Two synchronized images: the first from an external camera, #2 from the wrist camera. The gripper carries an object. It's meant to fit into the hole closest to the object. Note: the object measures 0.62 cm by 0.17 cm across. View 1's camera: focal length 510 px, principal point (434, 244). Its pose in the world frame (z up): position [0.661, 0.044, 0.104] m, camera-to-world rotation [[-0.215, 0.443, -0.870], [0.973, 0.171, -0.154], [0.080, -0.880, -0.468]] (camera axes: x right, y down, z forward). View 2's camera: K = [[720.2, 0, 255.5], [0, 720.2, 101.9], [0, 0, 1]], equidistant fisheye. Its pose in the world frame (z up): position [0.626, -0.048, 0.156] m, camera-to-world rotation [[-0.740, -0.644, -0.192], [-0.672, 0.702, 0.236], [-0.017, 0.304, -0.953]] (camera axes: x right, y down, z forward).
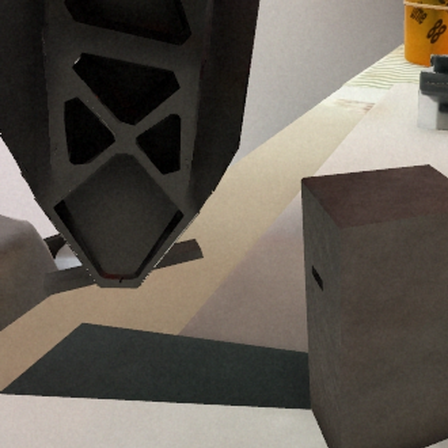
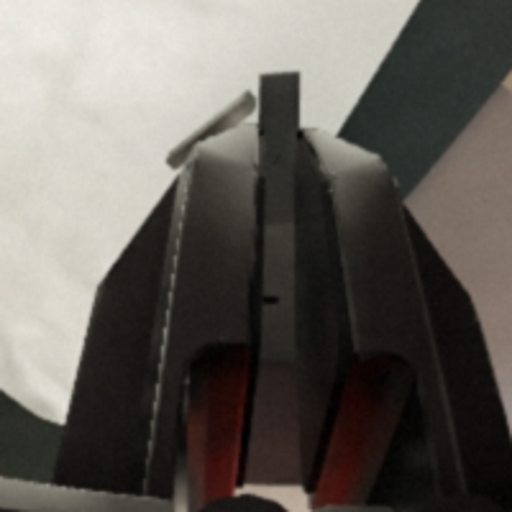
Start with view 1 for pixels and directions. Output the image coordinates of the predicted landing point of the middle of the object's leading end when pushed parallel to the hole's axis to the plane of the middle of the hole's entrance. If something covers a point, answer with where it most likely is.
(311, 230)
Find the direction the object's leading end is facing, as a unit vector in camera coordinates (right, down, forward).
[0.87, -0.26, 0.43]
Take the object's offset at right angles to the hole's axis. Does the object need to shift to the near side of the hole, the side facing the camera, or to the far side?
far
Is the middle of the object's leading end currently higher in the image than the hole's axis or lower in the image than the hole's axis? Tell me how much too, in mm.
higher, 9.5 mm
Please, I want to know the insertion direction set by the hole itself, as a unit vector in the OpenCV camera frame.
[0.87, -0.16, 0.46]
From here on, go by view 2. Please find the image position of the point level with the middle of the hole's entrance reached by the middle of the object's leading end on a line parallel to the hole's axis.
(273, 330)
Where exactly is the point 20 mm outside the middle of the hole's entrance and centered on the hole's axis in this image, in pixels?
(260, 199)
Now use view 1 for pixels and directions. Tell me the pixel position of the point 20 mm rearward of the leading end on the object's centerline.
(70, 279)
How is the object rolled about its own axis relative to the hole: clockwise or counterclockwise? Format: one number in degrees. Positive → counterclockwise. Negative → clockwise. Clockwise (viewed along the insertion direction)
7.5
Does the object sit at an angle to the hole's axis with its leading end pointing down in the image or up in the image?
up
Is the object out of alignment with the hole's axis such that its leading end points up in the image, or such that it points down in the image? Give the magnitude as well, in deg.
up, 5.3 deg
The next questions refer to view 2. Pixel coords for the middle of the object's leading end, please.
(277, 223)
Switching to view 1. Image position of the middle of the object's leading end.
(200, 247)
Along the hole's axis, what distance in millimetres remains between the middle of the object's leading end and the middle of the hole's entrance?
20.5 mm
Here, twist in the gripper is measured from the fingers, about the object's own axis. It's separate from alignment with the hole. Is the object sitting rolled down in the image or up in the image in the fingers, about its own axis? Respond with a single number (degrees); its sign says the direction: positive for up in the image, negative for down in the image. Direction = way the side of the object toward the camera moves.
5.6
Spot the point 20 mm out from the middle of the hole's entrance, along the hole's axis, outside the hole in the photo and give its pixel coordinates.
(211, 298)
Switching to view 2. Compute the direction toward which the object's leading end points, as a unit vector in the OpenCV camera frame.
[0.01, 0.98, 0.21]
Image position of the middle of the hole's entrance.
(258, 299)
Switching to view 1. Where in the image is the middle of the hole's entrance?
(317, 277)
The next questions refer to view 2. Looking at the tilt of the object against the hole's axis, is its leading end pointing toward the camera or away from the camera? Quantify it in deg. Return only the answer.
toward, 5.3 deg
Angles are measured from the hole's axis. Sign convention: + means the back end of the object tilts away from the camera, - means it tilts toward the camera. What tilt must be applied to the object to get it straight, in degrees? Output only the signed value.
-5.3
